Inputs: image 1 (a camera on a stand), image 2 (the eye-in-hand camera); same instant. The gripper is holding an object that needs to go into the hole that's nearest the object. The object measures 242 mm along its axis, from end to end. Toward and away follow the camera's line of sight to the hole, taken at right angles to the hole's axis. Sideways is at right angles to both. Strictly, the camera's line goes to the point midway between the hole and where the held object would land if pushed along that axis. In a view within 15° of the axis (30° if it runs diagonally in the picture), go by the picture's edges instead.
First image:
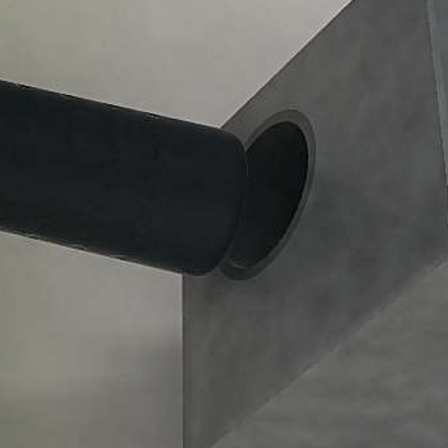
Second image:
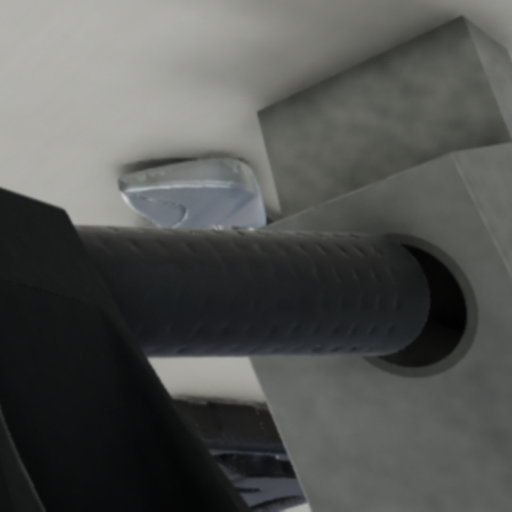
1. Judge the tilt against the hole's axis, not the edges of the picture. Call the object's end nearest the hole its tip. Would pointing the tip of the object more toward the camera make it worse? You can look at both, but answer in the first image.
Yes

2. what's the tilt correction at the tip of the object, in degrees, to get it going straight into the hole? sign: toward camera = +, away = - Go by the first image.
-6°

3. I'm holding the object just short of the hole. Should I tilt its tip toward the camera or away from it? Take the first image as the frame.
Away from the camera.

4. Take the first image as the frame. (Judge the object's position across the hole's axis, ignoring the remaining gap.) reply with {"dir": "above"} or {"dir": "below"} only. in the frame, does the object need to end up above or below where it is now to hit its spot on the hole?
{"dir": "above"}

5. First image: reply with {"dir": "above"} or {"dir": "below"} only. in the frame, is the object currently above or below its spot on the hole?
{"dir": "below"}

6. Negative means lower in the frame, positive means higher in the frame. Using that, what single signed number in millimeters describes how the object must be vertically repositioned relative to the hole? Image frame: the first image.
+4 mm

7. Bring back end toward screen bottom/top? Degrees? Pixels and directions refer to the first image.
Toward screen top, 7°

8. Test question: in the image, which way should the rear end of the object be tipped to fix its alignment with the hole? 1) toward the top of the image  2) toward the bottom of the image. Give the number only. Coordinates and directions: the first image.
1

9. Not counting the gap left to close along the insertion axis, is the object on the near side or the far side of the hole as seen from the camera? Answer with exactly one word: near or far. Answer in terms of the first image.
far

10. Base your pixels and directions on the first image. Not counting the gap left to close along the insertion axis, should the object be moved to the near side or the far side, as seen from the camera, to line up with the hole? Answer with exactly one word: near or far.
near

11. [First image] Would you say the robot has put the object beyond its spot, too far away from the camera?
Yes
